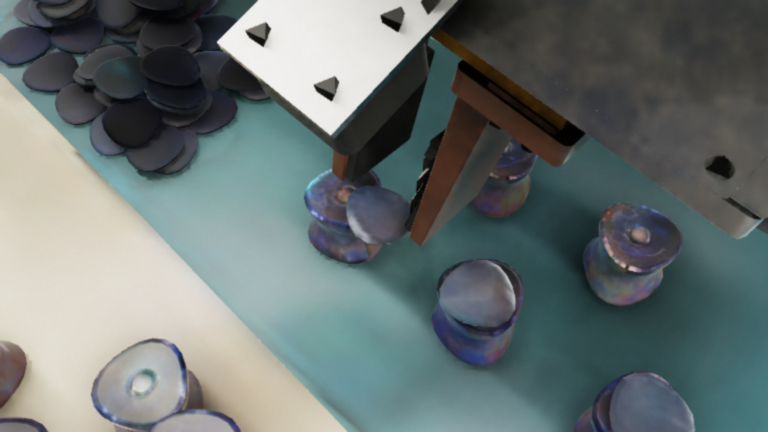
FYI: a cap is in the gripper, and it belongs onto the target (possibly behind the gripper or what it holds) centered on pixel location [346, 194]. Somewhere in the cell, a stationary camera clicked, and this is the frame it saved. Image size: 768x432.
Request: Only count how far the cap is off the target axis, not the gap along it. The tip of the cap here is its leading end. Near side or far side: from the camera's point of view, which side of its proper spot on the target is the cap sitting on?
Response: Near side

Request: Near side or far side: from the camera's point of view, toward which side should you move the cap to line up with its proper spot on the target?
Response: Far side

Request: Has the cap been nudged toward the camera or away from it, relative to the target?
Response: Toward it

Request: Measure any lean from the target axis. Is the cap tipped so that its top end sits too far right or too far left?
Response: right

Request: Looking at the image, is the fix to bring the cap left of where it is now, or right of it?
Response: The fix is to bring it left.

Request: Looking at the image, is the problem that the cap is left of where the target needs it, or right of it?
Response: It's right of it.

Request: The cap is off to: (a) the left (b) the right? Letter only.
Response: b
